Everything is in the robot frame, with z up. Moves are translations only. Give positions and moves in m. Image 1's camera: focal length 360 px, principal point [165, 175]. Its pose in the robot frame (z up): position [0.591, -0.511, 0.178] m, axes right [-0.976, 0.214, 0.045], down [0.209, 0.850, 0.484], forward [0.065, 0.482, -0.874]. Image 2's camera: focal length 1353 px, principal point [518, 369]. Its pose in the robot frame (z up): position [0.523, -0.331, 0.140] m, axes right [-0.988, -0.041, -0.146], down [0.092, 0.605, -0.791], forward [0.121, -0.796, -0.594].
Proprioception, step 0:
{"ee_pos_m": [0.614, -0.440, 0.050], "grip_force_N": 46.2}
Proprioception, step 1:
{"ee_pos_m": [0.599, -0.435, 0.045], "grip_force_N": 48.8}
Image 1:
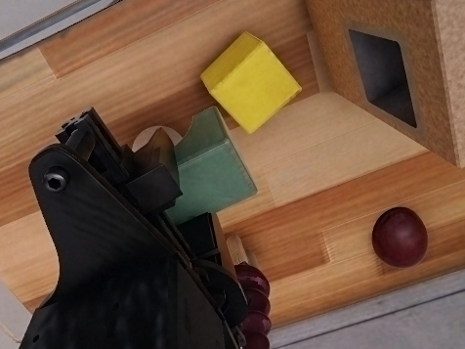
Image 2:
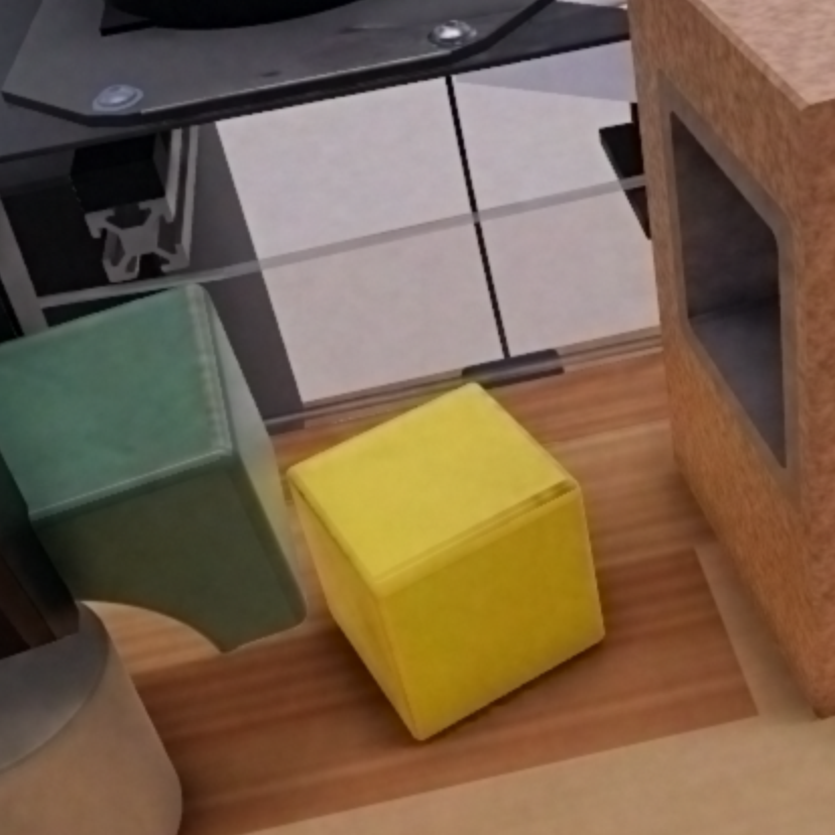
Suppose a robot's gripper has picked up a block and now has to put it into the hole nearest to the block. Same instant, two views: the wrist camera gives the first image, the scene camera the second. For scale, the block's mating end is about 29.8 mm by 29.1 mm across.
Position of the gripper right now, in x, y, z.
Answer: [0.599, -0.435, 0.045]

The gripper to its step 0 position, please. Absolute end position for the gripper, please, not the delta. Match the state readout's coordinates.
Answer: [0.614, -0.440, 0.050]

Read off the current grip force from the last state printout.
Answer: 48.8 N

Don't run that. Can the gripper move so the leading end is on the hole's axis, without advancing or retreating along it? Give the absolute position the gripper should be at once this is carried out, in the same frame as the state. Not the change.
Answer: [0.599, -0.437, 0.049]

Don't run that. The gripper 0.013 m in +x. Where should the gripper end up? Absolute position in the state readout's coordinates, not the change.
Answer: [0.612, -0.435, 0.045]
